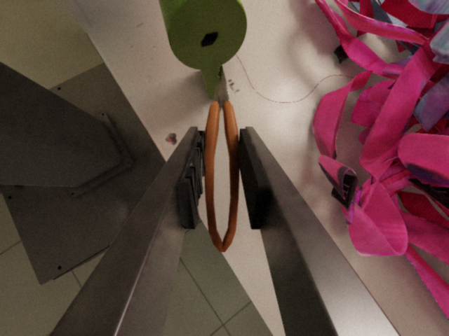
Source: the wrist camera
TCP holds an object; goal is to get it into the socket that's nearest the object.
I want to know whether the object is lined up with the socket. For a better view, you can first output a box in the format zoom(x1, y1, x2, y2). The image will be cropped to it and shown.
zoom(160, 0, 270, 110)
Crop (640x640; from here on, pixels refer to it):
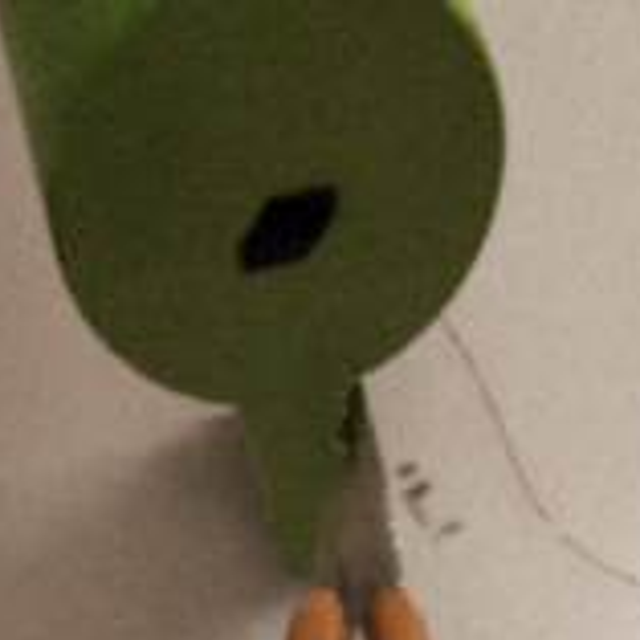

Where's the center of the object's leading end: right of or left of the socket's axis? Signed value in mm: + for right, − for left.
+3

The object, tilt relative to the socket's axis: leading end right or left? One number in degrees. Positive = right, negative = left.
+14

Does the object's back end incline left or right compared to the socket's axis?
left

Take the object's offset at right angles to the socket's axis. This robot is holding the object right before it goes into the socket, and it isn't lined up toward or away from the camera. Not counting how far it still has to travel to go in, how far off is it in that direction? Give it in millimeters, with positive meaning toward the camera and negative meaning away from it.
-7 mm

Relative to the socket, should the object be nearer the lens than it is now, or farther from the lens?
Nearer
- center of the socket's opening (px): [287, 230]
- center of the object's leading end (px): [356, 366]
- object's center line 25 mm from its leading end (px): [358, 592]
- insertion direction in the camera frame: [-0.26, -0.96, 0.14]
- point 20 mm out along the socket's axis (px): [339, 408]
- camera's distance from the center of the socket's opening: 11.7 cm
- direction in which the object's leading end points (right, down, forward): [-0.01, -0.99, 0.14]
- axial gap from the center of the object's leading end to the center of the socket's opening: 11 mm
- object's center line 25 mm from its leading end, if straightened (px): [421, 583]
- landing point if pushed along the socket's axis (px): [329, 277]
